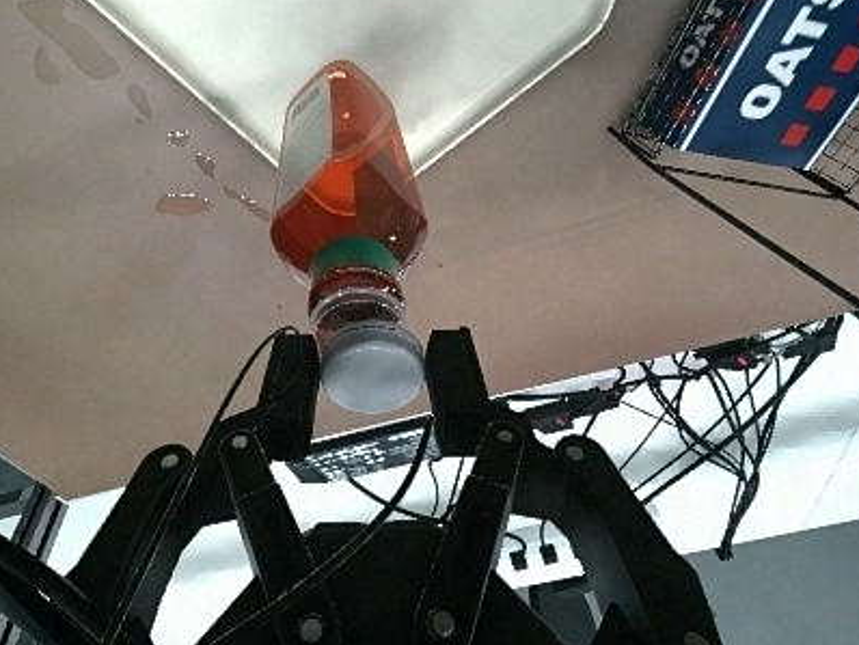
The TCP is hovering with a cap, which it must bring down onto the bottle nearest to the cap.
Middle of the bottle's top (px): (359, 351)
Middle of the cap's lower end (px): (372, 358)
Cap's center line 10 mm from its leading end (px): (372, 378)
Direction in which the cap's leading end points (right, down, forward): [-0.01, -0.58, 0.81]
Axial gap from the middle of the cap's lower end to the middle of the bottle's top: 6.0 mm
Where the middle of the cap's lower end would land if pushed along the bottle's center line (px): (371, 346)

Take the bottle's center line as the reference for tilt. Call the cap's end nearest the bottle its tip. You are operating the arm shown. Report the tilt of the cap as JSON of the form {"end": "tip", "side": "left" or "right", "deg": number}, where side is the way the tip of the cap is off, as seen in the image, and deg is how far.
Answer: {"end": "tip", "side": "right", "deg": 4}

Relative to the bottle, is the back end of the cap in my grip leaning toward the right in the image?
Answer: No

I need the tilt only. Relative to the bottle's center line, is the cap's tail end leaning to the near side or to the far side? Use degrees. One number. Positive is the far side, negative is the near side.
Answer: -4

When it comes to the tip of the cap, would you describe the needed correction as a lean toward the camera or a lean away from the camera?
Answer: Toward
